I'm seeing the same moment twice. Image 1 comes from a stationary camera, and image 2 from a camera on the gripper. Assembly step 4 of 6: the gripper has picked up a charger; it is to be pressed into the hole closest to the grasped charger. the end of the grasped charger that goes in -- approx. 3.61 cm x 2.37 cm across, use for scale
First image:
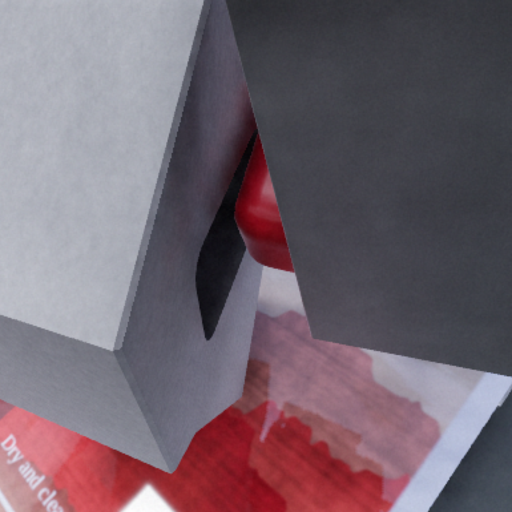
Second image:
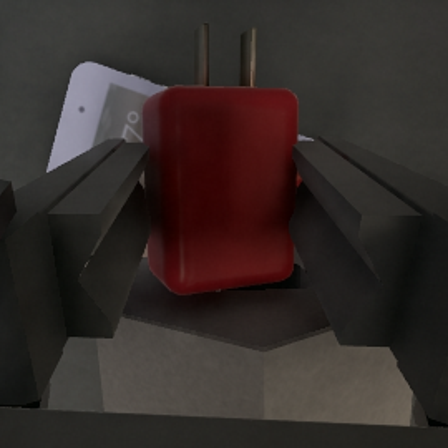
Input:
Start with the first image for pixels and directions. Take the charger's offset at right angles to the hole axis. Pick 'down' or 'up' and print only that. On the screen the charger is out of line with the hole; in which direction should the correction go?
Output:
down

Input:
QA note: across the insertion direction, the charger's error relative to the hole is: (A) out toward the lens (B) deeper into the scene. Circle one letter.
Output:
A
